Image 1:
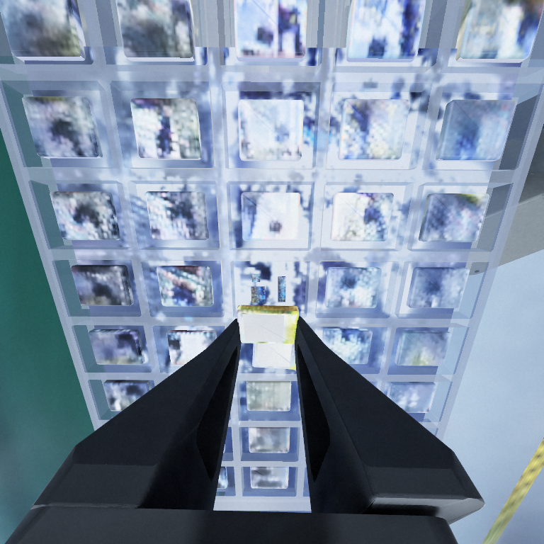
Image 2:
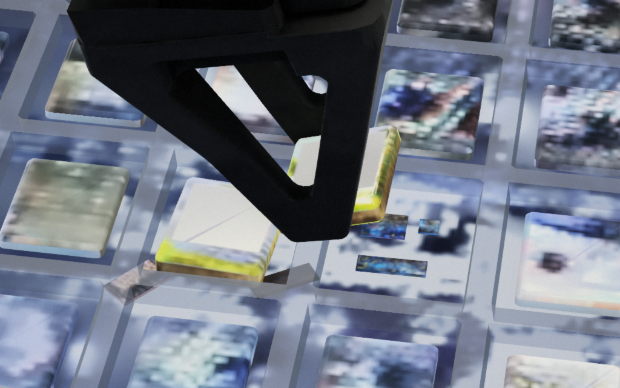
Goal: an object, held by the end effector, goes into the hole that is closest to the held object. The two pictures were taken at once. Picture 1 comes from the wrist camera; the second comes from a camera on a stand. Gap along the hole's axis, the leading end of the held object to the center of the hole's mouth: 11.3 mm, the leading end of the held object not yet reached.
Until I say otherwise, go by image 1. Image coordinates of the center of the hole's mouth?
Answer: (270, 290)

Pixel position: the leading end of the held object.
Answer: (267, 321)

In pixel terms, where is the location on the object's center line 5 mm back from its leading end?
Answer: (267, 328)

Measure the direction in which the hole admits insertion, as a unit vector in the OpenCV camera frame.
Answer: [0.00, -0.26, 0.97]

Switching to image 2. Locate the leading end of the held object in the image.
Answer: (342, 187)

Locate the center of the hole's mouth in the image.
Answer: (400, 232)

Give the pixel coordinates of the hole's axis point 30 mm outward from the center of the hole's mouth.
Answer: (404, 135)

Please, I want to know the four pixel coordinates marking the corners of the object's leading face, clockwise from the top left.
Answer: (302, 153), (403, 139), (384, 223), (279, 237)

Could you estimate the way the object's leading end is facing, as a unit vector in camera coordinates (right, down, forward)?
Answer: [0.30, 0.77, 0.57]

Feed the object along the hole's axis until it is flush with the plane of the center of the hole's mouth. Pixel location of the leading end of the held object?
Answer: (341, 223)

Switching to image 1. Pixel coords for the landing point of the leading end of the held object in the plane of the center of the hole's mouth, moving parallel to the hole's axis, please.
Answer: (268, 312)

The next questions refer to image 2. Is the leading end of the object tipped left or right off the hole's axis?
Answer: right

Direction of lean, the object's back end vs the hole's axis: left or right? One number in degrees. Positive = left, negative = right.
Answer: +18

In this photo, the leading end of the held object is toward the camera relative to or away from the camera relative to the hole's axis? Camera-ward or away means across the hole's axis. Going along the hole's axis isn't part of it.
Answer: away

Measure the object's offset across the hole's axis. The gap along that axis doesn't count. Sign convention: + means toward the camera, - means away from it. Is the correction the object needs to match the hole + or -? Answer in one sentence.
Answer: The correction is +.

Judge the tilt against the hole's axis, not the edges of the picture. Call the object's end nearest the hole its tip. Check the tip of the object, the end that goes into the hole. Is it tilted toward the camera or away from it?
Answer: Toward the camera

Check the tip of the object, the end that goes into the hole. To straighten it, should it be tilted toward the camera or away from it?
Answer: Away from it

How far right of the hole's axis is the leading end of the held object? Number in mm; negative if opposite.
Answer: -14.4
